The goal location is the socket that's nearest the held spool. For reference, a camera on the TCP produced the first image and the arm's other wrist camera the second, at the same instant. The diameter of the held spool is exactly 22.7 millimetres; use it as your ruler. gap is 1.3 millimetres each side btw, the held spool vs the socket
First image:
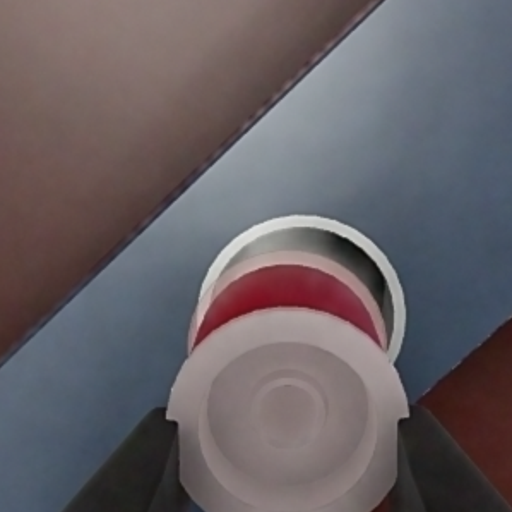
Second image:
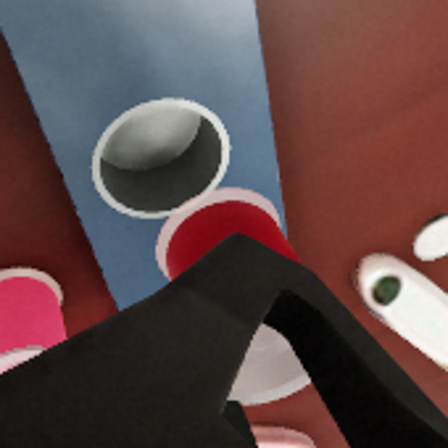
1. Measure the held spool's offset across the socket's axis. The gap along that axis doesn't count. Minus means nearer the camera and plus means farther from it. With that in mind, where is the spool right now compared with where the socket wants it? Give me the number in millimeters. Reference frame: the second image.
+1.4 mm
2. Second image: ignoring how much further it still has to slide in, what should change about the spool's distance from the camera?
make it closer
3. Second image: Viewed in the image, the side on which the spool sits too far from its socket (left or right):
Right
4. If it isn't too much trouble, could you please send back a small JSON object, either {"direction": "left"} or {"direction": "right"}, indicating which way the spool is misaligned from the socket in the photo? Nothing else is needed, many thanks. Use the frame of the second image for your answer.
{"direction": "right"}
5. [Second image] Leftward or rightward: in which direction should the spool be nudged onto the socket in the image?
Leftward
